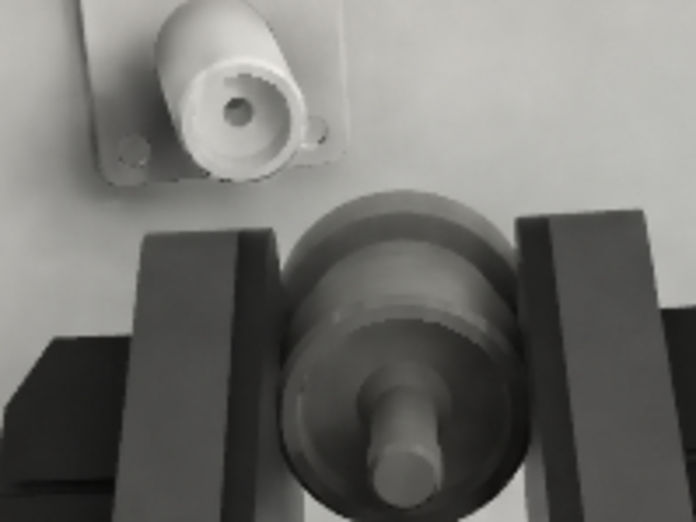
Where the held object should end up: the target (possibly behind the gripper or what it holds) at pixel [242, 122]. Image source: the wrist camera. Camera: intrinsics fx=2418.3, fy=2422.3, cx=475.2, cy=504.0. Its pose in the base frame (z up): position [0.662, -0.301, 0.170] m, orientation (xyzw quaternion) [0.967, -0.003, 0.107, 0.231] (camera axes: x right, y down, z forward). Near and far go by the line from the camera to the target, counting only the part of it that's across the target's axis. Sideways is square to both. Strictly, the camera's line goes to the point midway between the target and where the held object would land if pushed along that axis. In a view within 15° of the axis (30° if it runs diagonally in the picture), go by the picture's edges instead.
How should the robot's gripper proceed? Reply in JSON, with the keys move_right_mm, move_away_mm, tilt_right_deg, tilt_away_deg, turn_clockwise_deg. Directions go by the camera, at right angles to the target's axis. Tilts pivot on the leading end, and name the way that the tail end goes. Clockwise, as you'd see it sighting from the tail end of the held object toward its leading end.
{"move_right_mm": -4.2, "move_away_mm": -7.1, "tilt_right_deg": 10, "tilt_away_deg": 4, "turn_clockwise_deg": 0}
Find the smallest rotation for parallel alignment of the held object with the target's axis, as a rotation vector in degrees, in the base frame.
[0, 10, 0]
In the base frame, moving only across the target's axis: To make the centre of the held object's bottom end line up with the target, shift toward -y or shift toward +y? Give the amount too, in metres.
+y, 0.0048 m
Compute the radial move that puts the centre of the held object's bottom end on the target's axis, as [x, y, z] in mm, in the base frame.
[-6.8, 4.8, 0.0]
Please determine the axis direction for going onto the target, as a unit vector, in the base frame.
[0.00, 0.00, -1.00]
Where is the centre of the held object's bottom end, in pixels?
(403,309)
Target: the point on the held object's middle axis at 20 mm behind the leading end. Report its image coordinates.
(404,460)
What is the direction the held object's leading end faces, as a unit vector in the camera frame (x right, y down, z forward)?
[-0.03, -0.45, 0.89]
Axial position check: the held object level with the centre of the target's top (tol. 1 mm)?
no
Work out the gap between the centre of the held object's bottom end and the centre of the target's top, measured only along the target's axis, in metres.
0.0201 m
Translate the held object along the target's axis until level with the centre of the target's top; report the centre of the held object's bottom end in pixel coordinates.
(346,192)
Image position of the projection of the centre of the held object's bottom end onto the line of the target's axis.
(287,234)
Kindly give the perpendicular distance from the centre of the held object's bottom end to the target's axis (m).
0.0083 m
